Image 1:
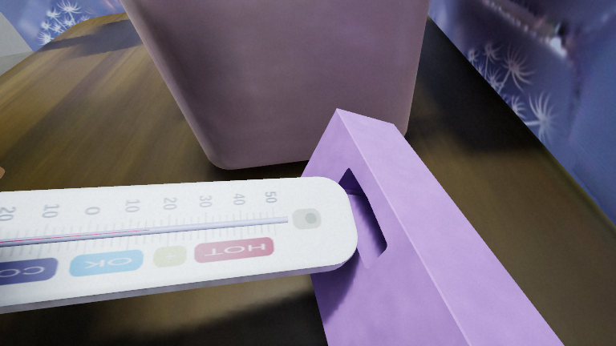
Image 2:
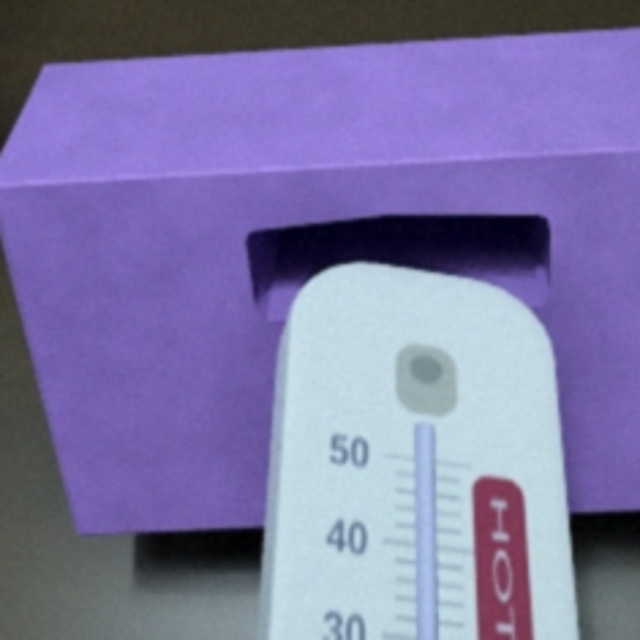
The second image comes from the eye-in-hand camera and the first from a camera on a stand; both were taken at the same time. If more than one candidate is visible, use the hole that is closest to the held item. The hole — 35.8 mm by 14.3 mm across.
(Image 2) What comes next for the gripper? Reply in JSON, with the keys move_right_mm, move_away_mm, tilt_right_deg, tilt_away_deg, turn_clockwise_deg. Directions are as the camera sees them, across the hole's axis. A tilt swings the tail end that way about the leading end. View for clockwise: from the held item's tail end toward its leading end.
{"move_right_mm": -1.9, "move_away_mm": -1.6, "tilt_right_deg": 0, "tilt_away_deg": -16, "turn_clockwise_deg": -17}
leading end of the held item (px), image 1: (350, 219)
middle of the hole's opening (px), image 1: (357, 212)
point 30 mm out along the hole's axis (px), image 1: (276, 204)
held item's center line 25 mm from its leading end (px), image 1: (277, 225)
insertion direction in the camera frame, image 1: [0.89, 0.15, 0.43]
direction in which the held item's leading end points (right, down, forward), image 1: [0.97, -0.04, 0.25]
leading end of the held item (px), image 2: (415, 290)
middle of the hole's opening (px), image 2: (399, 265)
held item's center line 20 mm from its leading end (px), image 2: (416, 431)
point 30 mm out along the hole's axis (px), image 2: (399, 428)
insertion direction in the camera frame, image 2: [0.01, -0.54, 0.84]
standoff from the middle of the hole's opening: 2.9 mm
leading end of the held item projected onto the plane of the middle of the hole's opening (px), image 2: (415, 276)
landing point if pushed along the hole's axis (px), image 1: (357, 220)
